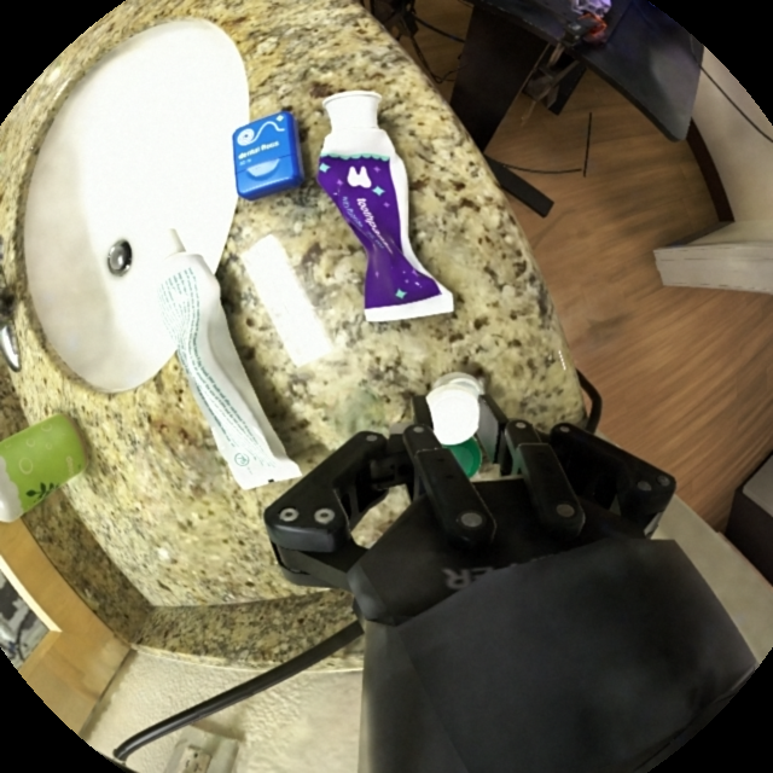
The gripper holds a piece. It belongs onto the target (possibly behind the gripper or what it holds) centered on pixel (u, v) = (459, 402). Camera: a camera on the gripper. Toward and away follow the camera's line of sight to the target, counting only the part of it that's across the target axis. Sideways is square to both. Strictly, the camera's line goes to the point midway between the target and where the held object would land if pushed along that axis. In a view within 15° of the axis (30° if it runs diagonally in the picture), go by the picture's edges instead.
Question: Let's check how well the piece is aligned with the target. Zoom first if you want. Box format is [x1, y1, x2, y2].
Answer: [370, 350, 500, 480]
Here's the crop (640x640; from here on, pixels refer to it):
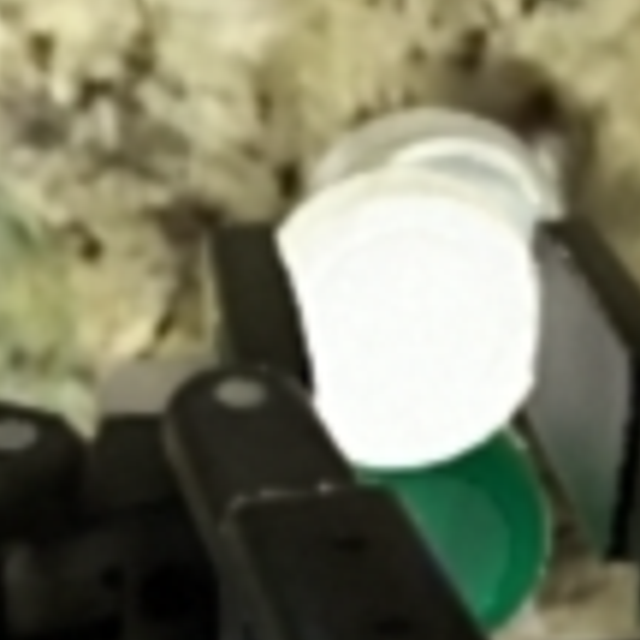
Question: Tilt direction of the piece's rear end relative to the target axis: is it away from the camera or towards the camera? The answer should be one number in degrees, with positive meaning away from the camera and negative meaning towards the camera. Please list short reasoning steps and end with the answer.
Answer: Leading end at (394, 308)
10 mm back along its center line: (410, 345)
If it were straight, that would be at (407, 341)
The difference has a component of 4.4 px away from the camera
At about 8.83 px/mm, that's 4.4 / 8.83 = 0.5 mm
Its rear end leans asin(0.5 / 10) = 3° that way, so its leading end points towards the camera
So: 3
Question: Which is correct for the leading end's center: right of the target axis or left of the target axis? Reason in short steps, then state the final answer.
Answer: Leading end at (394, 308), target at (439, 259)
Gap along the axis ≈ 7.8 mm
Pushed straight on, it lands at (385, 284)
Its miss has a component of 59.1 px left
Scale that way ≈ 8.7 px/mm
Offset = 59.1 / 8.7 = 6.8 mm
So: Left
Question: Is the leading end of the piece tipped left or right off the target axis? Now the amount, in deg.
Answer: Left, 1 degree
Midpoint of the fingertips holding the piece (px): (395, 299)
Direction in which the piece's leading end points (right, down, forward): [0.02, -0.31, 0.95]
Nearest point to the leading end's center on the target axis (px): (450, 282)
